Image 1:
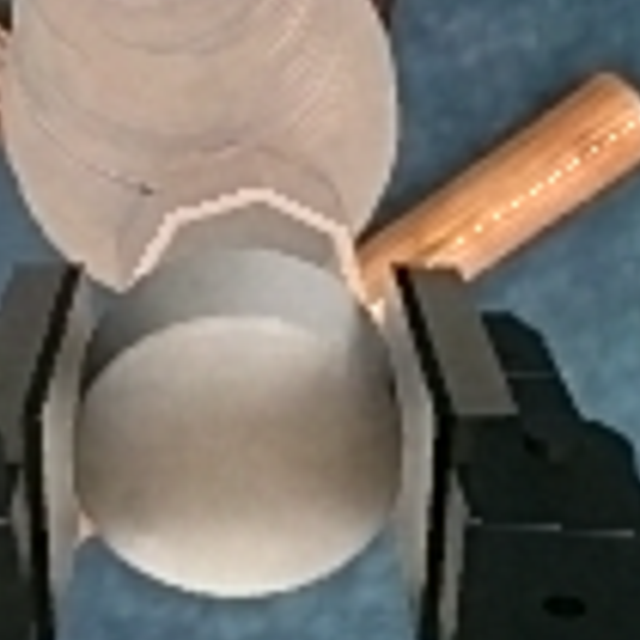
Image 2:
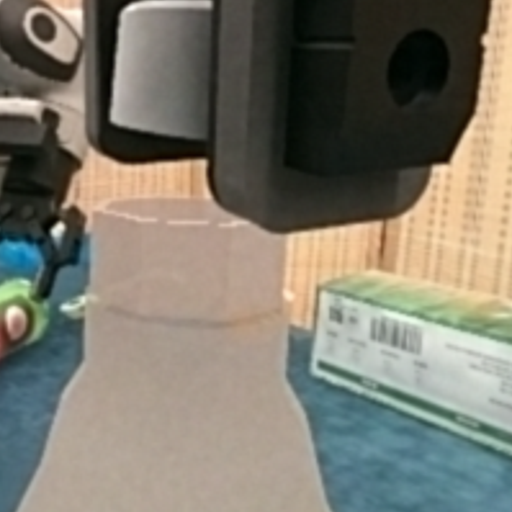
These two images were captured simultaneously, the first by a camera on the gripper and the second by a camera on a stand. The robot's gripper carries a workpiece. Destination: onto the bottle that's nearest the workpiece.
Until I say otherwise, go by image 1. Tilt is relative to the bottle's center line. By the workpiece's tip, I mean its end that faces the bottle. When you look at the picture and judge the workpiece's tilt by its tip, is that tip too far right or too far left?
The tip is too far right.

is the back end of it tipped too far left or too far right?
left

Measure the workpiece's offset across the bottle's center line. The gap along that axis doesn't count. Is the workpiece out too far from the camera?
Yes

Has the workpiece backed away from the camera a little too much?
Yes

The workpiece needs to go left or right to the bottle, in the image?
Right

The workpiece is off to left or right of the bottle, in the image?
Left

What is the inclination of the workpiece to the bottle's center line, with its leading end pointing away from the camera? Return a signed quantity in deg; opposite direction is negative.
-1

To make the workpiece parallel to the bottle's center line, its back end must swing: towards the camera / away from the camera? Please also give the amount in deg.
Towards, 1°
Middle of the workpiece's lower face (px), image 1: [236, 388]
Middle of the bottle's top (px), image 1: [247, 300]
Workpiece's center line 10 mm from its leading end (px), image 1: [237, 445]
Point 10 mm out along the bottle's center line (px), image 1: [257, 346]
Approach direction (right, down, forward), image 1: [-0.08, -0.50, 0.86]
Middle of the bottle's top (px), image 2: [187, 208]
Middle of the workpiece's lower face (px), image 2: [231, 131]
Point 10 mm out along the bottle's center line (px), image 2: [191, 129]
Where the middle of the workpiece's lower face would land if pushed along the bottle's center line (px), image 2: [227, 209]
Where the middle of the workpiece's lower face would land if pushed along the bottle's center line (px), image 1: [227, 342]
